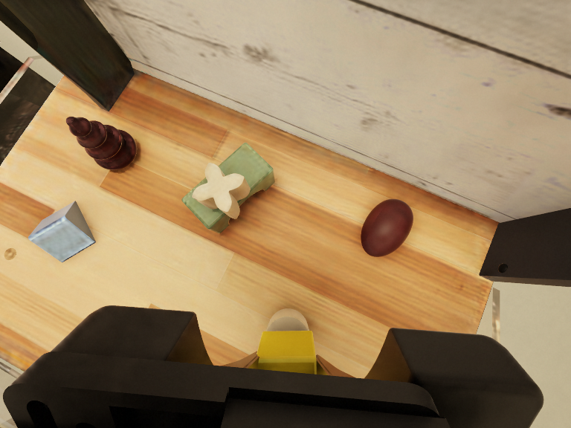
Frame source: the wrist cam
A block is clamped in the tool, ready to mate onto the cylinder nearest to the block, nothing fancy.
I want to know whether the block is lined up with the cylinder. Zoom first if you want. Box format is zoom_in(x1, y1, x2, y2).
zoom_in(220, 288, 360, 428)
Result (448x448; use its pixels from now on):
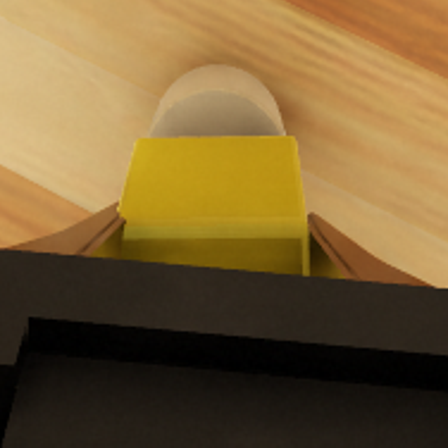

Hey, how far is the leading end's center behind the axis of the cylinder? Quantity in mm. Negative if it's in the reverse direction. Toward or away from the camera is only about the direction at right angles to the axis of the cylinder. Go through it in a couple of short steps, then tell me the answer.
Leading end at [218, 213], cylinder at [215, 168]
Gap along the axis ≈ 5.6 mm
Pushed straight on, it lands at [218, 203]
Its miss has a component of 35.1 px away from the viewer
Scale that way ≈ 5.69 px/mm
Offset = 35.1 / 5.69 = 6.2 mm
Answer: +6.2

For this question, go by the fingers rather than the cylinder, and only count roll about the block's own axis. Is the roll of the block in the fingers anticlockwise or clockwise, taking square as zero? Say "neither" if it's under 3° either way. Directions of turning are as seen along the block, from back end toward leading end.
anticlockwise

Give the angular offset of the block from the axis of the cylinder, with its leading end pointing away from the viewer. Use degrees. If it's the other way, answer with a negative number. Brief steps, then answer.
If it were straight, the block would be seen about 17° from end-on
It's seen about 29° from end-on
Its back end leans 29 - 17 = 12° away from the viewer, so its leading end points toward the viewer
Answer: -12

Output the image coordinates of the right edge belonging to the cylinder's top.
[292, 173]

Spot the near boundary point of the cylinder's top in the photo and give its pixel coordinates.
[220, 87]

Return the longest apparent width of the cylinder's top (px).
163

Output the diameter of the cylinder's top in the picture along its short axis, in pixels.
151

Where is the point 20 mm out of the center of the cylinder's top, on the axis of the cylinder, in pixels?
[213, 201]

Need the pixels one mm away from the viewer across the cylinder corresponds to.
5.6

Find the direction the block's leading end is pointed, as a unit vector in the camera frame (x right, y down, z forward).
[0.04, -0.02, 1.00]

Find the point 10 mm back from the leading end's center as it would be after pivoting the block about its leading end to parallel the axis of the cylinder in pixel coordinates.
[217, 232]

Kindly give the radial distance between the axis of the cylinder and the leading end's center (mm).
6.2
